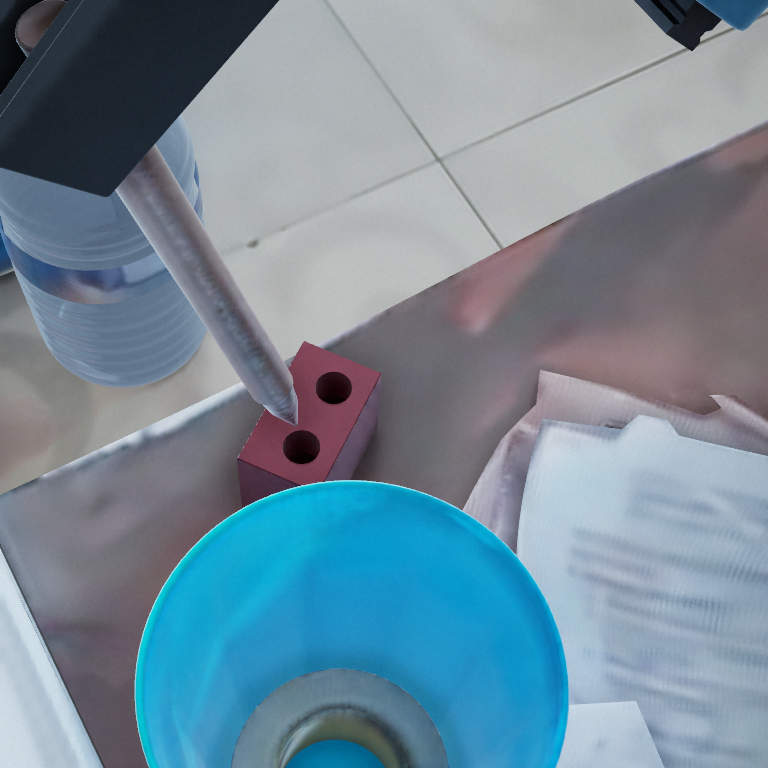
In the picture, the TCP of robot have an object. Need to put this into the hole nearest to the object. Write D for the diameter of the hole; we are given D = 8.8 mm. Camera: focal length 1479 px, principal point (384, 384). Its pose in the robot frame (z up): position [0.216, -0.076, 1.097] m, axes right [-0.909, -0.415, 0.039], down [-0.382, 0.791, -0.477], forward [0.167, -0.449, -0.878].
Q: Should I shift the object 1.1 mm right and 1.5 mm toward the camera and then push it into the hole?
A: Not yet. Tilt the object's top 14 deg right, pivoting on its bottom. Then make that move, and slide it straight in.
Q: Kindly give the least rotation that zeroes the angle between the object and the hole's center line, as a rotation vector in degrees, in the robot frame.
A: [8, -12, 0]
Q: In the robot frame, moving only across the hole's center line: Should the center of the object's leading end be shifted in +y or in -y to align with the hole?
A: +y
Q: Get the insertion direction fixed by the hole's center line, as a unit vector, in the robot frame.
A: [0.00, 0.00, -1.00]
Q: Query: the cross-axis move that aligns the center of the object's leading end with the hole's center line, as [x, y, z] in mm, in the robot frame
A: [-1.7, 0.8, 0.0]
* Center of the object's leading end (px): (295, 424)
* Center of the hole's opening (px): (301, 447)
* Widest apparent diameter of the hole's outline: 38 px
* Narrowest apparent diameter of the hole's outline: 34 px
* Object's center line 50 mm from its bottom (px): (231, 321)
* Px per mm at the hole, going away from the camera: 3.9
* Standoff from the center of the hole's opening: 8.9 mm
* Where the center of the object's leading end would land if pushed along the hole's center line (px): (296, 441)
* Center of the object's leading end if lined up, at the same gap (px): (301, 429)
